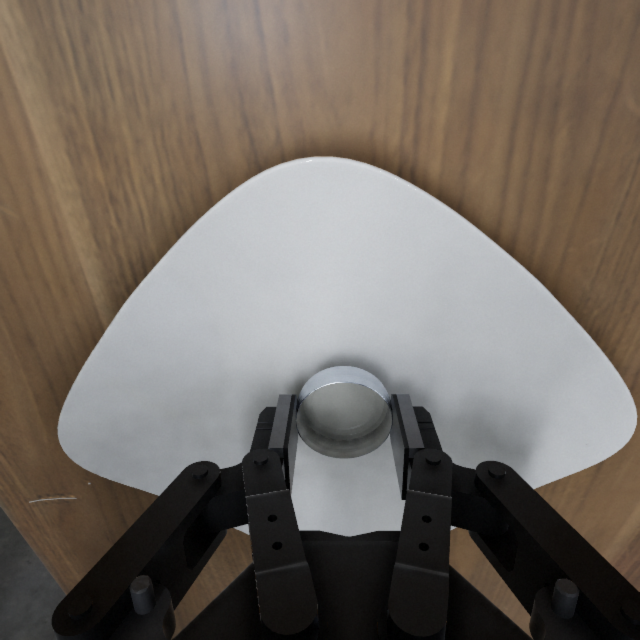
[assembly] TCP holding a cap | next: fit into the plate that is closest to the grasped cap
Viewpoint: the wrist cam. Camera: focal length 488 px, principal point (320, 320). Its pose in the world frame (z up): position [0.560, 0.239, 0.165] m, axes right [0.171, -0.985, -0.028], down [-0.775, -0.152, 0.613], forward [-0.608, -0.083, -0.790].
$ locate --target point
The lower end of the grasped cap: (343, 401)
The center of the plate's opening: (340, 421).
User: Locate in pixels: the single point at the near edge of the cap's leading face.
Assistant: (343, 364)

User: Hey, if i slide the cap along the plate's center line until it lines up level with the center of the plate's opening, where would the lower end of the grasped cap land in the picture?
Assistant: (343, 389)

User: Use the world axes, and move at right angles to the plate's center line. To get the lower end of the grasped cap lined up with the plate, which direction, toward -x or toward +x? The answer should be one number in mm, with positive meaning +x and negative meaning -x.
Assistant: -21

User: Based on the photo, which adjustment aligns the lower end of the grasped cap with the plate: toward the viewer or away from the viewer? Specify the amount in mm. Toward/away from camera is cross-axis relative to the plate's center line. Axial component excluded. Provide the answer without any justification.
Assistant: Away, 21 mm

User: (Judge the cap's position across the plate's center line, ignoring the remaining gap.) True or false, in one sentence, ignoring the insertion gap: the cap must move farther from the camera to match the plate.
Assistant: True, it must move farther from the camera.

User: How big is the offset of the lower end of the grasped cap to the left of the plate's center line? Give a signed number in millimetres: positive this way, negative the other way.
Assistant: -1

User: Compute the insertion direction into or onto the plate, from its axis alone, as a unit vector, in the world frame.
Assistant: [0.00, 0.00, -1.00]

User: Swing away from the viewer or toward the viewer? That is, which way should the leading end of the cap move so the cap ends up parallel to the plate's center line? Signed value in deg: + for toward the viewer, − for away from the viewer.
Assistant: 10
